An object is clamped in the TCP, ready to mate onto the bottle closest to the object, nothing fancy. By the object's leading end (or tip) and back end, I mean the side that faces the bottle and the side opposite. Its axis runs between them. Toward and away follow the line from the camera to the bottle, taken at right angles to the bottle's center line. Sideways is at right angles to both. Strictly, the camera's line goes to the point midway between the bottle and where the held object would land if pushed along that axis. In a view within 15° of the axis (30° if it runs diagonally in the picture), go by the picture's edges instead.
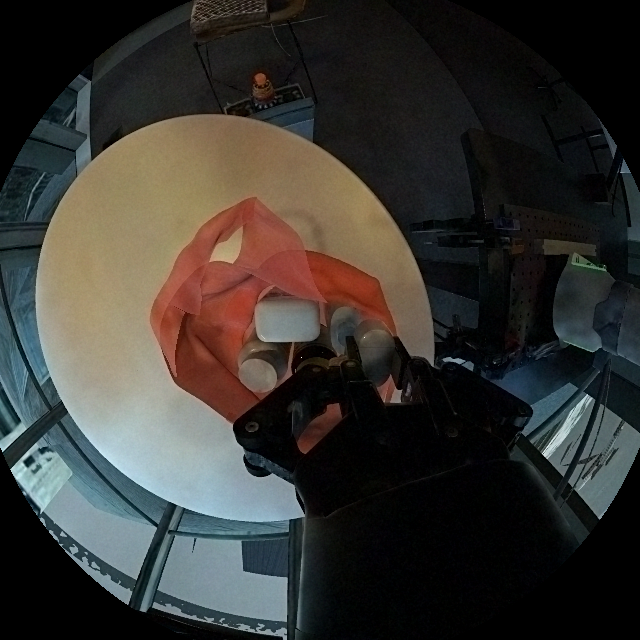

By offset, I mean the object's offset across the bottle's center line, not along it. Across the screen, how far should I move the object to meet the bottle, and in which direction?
11.0 mm to the left
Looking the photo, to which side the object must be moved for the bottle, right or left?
Left
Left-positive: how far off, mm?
-11.0 mm
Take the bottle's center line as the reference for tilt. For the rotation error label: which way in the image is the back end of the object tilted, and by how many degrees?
Left, 5.2°
